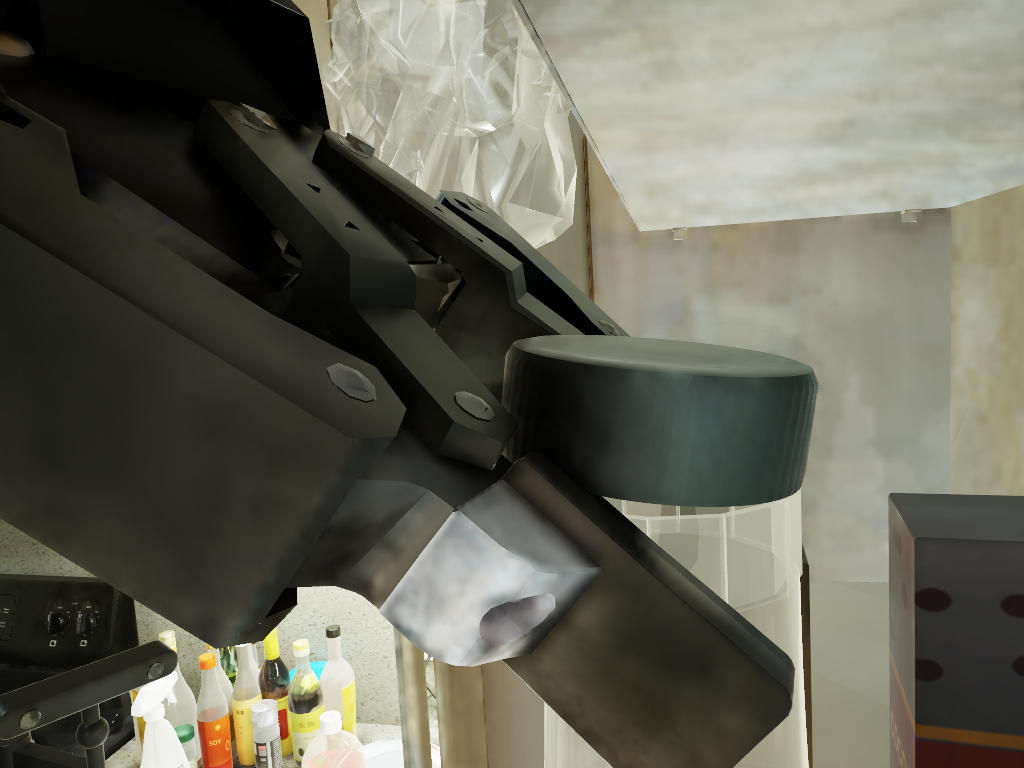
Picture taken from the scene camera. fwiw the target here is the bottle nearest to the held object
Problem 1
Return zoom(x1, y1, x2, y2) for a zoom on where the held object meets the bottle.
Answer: zoom(380, 120, 870, 610)
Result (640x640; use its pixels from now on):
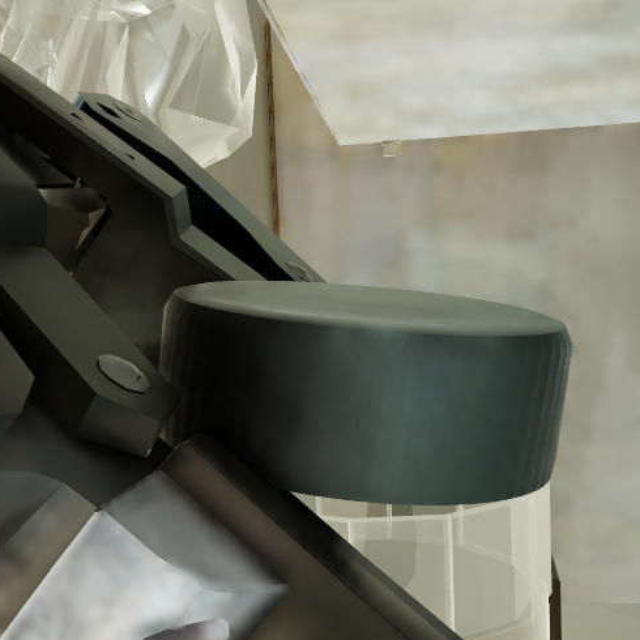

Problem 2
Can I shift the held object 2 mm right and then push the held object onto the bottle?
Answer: Not yet. Tilt the held object's top 8° left and 2° farther from the camera, pivoting on its bottom. Then make that move, and slide it straight on.
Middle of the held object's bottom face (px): (346, 444)
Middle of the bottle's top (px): (370, 474)
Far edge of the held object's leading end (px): (348, 403)
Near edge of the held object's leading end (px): (344, 504)
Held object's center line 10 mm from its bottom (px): (356, 352)
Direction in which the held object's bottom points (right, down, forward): [-0.07, 0.98, 0.17]
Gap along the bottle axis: 3 mm
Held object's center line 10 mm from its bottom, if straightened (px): (343, 351)
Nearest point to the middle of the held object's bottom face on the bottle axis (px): (369, 443)
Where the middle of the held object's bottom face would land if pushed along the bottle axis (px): (348, 475)
